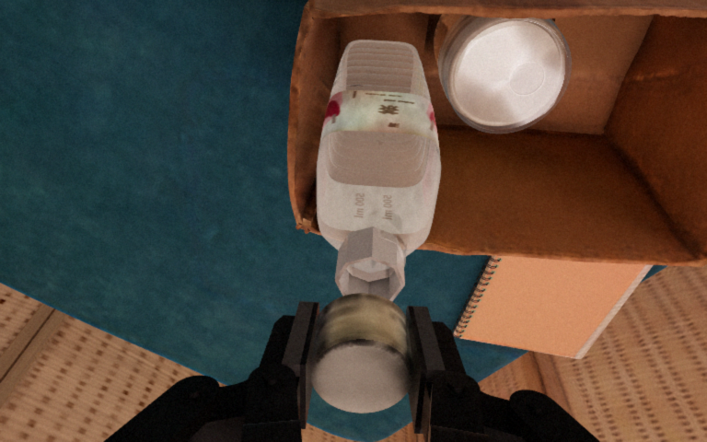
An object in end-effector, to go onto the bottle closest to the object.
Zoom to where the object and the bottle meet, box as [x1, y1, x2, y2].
[230, 200, 470, 440]
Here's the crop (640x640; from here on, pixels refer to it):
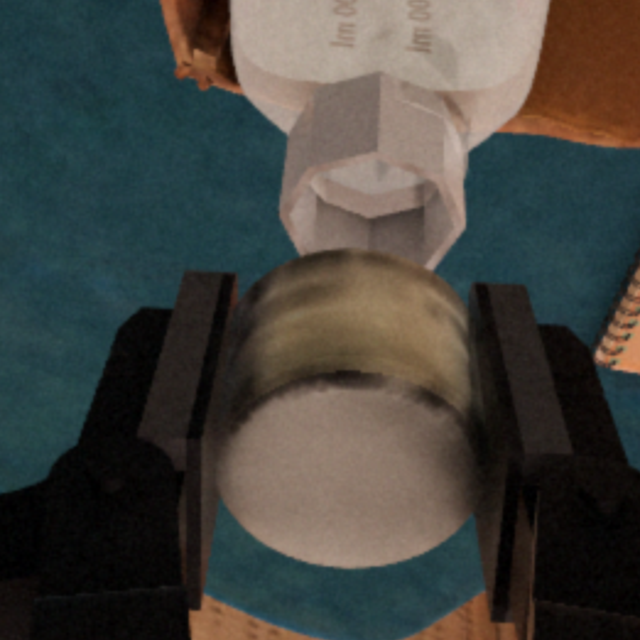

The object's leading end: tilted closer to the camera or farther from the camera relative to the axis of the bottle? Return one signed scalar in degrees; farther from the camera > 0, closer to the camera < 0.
10

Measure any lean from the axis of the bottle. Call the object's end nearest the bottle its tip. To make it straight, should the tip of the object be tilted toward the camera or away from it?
The tip should be tilted 10° toward the camera.

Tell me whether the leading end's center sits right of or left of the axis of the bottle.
left

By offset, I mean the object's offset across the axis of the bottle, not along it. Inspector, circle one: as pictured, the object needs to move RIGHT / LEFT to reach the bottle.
Right

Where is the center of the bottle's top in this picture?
(372, 221)

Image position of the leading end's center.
(351, 350)

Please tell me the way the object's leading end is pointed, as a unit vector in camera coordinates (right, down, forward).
[0.02, -0.46, 0.89]

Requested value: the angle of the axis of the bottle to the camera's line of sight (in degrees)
45 degrees

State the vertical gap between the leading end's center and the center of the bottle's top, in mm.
22.9 mm

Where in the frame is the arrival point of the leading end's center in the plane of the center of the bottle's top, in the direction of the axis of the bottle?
(357, 223)

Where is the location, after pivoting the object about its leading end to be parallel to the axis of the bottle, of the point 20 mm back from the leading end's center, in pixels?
(344, 489)
